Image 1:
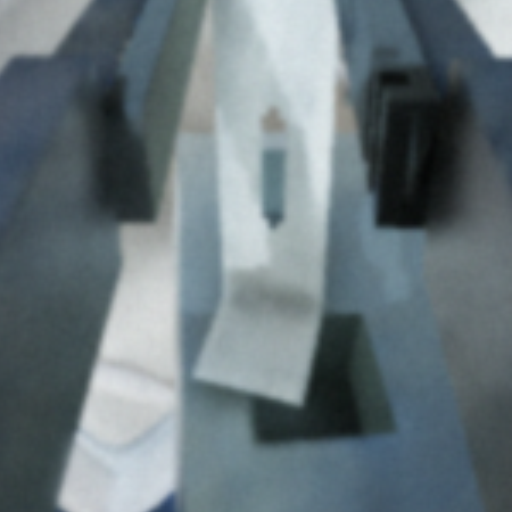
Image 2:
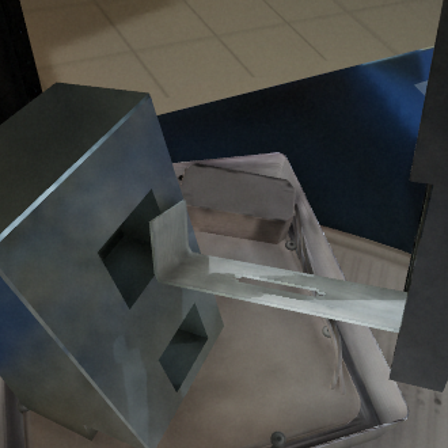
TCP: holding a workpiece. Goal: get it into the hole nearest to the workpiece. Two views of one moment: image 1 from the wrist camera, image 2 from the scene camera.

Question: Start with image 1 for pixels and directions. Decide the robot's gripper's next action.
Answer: Tilt the workpiece's rear end 5.0° right, pivoting on its leading end. Twist it 22.3° counterclockwise, as seen from its rear end. Move the workpiece 10 mm right. Then push it straight in.
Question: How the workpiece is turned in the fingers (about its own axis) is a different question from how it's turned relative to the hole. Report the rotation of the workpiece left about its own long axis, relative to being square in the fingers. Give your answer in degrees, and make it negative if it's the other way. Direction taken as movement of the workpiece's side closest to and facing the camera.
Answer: 14.0
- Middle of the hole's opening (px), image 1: (313, 372)
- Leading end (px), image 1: (260, 344)
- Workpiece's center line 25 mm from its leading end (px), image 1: (259, 241)
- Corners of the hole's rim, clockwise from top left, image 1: (239, 318), (362, 312), (398, 433), (252, 444)
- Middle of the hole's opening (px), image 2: (140, 250)
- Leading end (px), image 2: (169, 239)
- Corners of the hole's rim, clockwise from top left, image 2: (151, 188), (174, 248), (129, 309), (97, 252)
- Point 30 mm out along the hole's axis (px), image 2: (240, 276)
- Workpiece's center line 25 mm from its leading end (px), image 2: (251, 253)
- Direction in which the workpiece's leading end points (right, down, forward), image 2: [-0.94, -0.18, 0.29]
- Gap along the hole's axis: 3 mm
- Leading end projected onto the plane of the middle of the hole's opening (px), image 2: (162, 237)
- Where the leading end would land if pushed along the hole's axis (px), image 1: (259, 354)
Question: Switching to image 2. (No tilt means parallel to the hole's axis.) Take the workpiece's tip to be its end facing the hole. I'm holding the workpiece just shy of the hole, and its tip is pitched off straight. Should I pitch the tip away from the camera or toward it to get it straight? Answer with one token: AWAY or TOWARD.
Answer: AWAY
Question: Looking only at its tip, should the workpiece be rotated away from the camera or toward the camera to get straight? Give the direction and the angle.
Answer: Away from the camera, 3.7°
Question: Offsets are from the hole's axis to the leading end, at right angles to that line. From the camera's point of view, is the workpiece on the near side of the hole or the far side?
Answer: The far side.
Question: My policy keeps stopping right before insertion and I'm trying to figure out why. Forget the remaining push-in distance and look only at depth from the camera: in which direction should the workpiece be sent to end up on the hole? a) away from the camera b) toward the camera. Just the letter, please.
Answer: b
